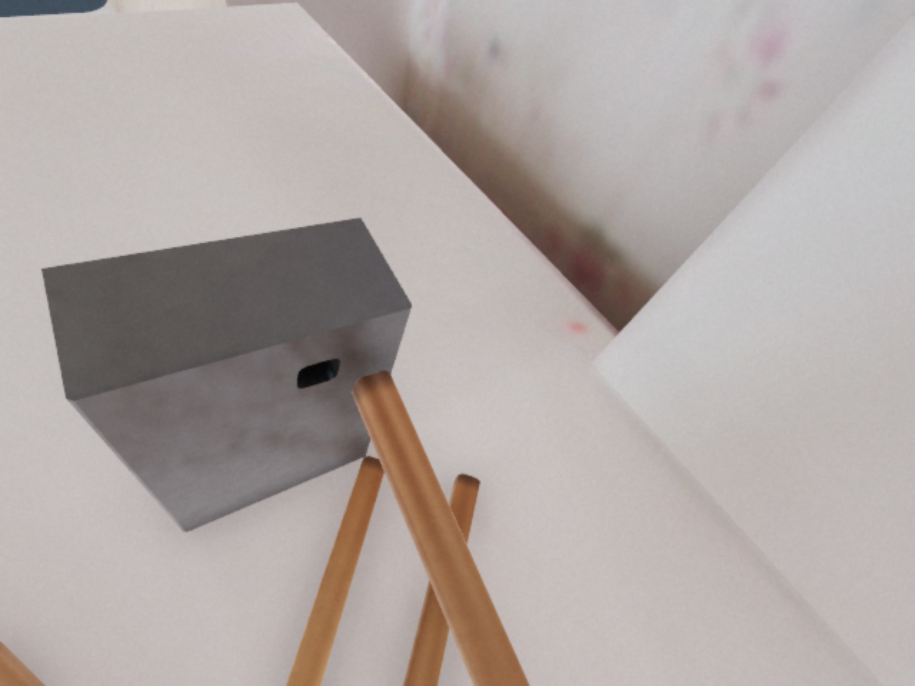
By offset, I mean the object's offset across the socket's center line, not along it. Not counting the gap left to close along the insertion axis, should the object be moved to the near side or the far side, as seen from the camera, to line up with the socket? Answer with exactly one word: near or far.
near
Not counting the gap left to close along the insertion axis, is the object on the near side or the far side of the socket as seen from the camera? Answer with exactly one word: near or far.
far
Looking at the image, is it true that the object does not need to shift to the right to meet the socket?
Yes
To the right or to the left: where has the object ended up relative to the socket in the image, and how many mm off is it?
To the right, 8 mm
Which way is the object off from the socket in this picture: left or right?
right
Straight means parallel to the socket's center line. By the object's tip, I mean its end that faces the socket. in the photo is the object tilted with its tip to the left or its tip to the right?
right
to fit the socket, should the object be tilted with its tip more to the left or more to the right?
left
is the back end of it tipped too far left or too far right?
left
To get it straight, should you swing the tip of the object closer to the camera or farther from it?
farther
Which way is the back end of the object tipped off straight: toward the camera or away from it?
The back end is tipped away from the camera.
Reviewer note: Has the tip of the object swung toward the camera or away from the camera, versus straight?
The tip has swung 8° toward the camera.
